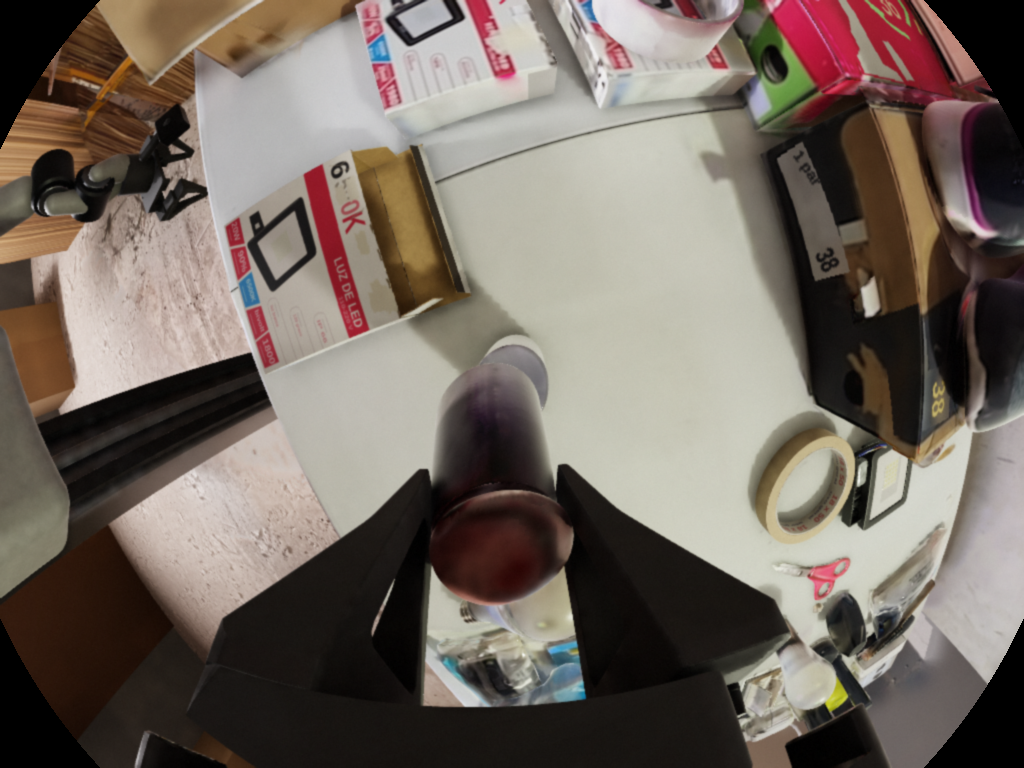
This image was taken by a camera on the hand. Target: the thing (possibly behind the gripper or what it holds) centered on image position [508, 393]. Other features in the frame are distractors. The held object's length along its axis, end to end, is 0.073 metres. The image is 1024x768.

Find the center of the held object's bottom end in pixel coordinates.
[487, 419]
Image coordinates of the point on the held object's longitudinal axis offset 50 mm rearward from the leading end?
[492, 514]
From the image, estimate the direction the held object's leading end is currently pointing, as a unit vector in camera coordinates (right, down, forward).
[-0.08, -0.47, 0.88]
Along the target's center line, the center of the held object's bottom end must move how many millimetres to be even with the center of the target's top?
42.6 mm
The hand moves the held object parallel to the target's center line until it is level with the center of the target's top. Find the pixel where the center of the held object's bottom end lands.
[496, 391]
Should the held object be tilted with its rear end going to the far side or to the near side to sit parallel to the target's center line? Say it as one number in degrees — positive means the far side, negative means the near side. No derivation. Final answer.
-12
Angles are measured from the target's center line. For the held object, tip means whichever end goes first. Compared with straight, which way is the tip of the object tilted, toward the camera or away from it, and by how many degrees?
Toward the camera, 12°
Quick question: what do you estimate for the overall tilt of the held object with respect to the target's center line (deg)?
16 degrees
